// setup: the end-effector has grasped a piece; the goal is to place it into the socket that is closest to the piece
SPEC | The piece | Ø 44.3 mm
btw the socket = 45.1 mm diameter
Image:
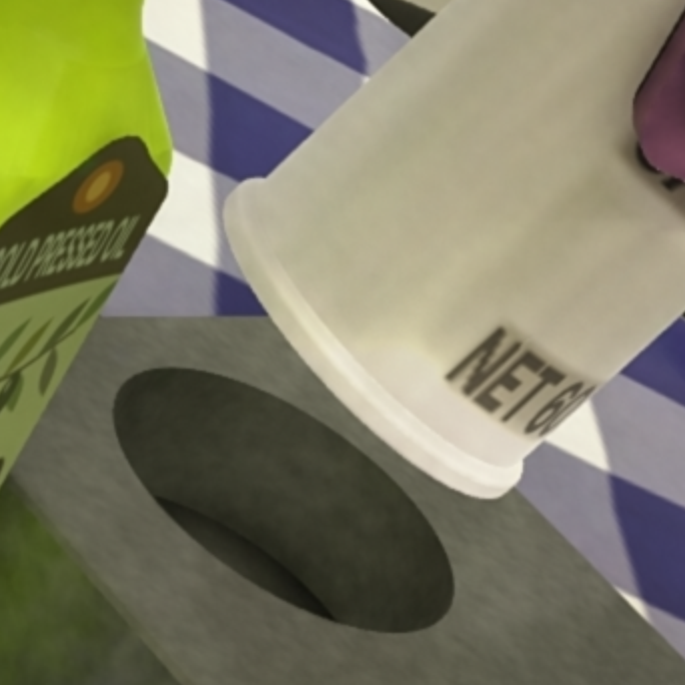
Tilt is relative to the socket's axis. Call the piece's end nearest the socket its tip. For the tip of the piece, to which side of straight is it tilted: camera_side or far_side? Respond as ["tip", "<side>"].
["tip", "camera_side"]
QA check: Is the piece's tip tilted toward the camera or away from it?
The tip is tilted 6° toward the camera.
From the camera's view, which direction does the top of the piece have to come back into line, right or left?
Left
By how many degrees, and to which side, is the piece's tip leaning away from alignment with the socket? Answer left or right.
12 degrees, left
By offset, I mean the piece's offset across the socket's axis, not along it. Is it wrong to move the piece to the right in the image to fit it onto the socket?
No
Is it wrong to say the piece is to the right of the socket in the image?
Yes
